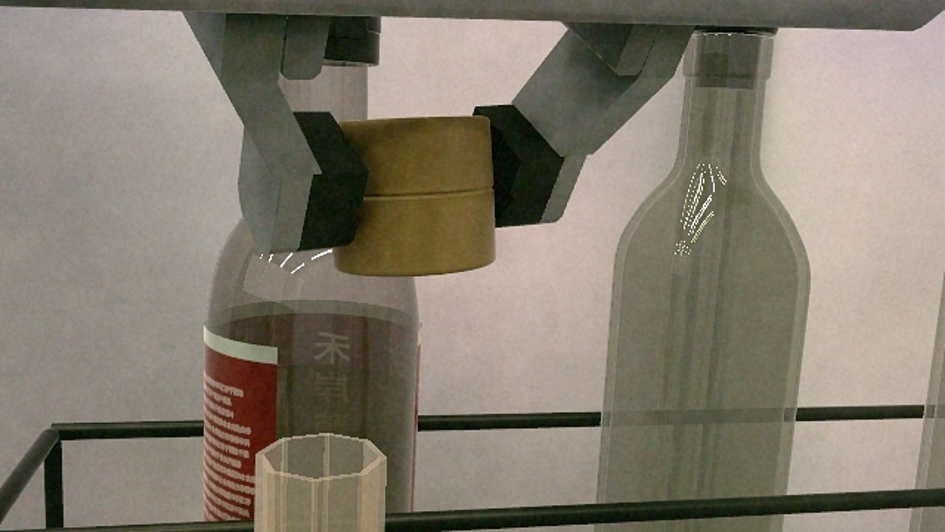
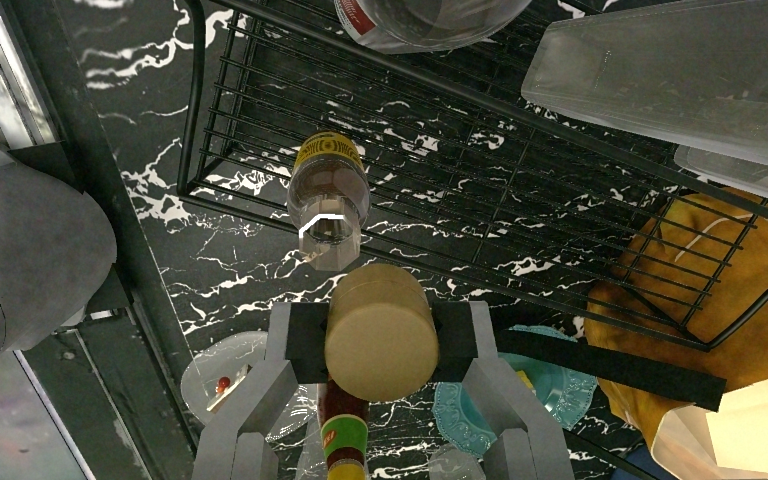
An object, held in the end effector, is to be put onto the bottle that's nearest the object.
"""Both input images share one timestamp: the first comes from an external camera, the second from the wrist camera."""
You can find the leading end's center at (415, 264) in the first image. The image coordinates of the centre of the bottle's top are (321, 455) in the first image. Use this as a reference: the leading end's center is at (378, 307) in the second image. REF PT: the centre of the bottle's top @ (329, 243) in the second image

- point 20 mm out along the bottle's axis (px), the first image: (324, 351)
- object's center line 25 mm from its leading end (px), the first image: (408, 124)
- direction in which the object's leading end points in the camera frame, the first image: [0.04, 0.99, 0.15]
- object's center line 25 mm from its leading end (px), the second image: (382, 353)
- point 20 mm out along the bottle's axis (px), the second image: (330, 266)
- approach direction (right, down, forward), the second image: [-0.12, -0.37, 0.92]
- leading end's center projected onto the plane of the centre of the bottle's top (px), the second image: (368, 258)
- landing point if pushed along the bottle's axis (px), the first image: (407, 456)

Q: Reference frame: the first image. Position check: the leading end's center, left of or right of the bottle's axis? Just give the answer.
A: right

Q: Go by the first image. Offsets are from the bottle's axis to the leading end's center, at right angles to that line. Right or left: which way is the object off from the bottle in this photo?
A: It's off to the right.

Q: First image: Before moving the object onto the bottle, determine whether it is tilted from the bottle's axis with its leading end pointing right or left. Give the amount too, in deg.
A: right, 5 deg

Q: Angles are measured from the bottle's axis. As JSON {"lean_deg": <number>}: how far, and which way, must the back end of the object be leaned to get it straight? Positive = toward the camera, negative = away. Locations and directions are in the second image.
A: {"lean_deg": -4}
